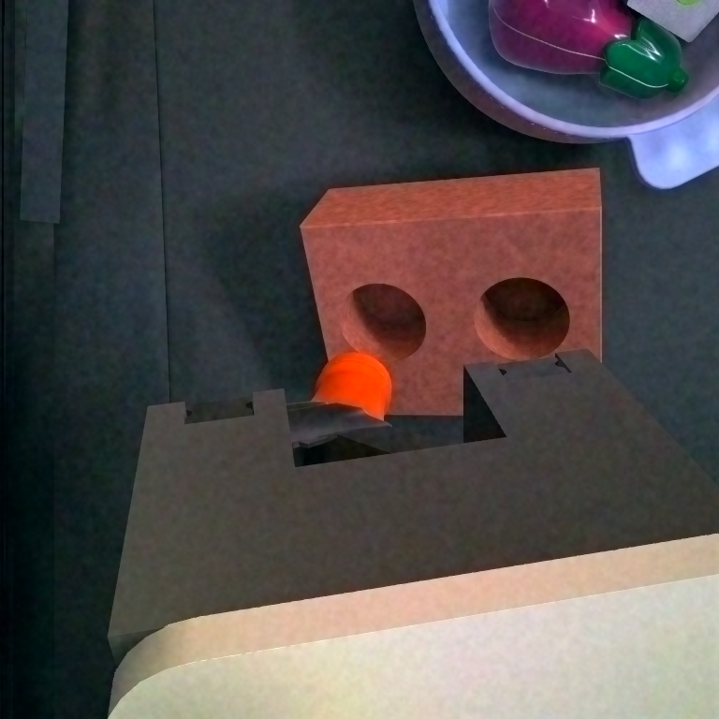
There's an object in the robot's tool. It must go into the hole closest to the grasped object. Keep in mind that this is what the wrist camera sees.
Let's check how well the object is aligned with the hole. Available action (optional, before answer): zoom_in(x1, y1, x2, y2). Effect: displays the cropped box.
zoom_in(280, 200, 520, 440)
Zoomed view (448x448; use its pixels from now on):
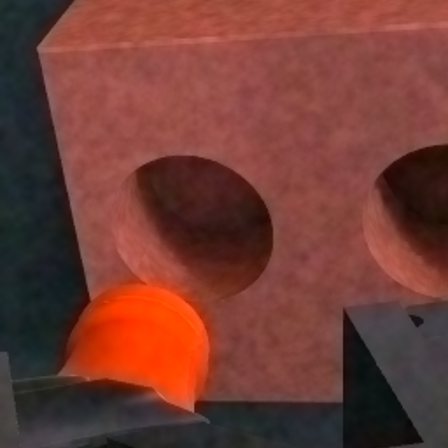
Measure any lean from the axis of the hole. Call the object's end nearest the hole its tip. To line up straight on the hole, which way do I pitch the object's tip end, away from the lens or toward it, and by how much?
Toward the lens, 6.3°
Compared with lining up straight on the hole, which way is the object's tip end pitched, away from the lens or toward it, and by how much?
Away from the lens, 6.3°
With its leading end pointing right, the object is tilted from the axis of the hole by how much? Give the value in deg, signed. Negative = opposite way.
-3.3
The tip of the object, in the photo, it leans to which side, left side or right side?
left
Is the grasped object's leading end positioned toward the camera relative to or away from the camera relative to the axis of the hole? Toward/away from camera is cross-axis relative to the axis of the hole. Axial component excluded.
toward
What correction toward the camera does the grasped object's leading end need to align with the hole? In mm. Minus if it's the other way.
-1.8
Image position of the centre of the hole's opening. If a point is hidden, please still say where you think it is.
(191,230)
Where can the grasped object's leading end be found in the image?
(142,342)
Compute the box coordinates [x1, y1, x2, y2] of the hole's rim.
[110, 155, 273, 301]
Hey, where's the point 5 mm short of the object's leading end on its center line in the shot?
(137,358)
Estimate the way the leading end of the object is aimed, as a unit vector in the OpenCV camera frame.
[0.15, -0.46, 0.88]
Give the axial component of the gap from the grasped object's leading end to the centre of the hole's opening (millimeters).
36.7 mm
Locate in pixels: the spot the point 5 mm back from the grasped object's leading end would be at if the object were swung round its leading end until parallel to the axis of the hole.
(134,361)
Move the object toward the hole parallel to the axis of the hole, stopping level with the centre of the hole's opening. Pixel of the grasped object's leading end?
(195,222)
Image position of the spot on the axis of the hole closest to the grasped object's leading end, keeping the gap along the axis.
(138,350)
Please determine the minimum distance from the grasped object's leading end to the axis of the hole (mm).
1.8 mm
